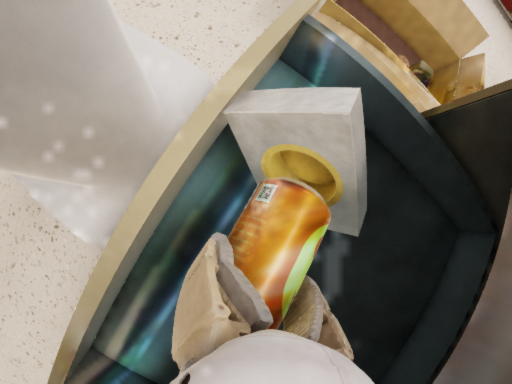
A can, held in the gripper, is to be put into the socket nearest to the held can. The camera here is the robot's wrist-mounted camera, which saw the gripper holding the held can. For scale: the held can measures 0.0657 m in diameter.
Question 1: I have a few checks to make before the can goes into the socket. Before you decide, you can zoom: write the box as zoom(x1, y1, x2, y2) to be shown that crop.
zoom(200, 100, 420, 320)
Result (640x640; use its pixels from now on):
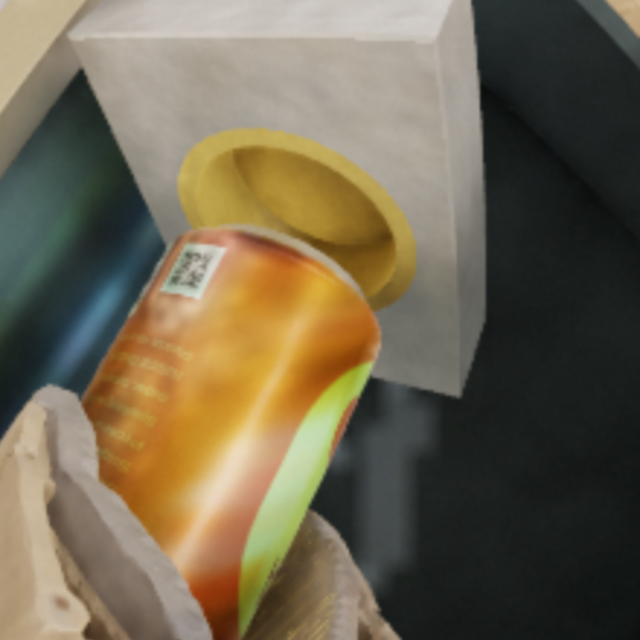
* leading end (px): (285, 273)
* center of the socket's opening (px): (292, 231)
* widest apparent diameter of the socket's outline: 217 px
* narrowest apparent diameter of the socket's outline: 131 px
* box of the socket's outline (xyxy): [195, 146, 396, 302]
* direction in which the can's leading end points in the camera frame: [0.47, -0.82, 0.32]
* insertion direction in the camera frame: [0.48, -0.73, 0.49]
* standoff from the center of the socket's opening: 20.0 mm
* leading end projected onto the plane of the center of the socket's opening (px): (311, 224)
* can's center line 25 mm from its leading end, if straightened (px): (248, 342)

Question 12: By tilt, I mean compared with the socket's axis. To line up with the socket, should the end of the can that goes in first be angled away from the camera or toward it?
away

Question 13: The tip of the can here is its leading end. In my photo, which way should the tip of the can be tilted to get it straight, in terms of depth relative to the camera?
Away from the camera

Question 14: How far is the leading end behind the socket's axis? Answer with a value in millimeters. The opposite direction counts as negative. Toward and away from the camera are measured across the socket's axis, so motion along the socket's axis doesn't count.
-7.4

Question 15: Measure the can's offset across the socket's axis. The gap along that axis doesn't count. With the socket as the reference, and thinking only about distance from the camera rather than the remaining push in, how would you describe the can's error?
Closer to the camera than the target

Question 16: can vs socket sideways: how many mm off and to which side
4.2 mm, right

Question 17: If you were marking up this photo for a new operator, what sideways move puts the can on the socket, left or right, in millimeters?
Left, 4.2 mm
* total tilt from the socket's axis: 11°
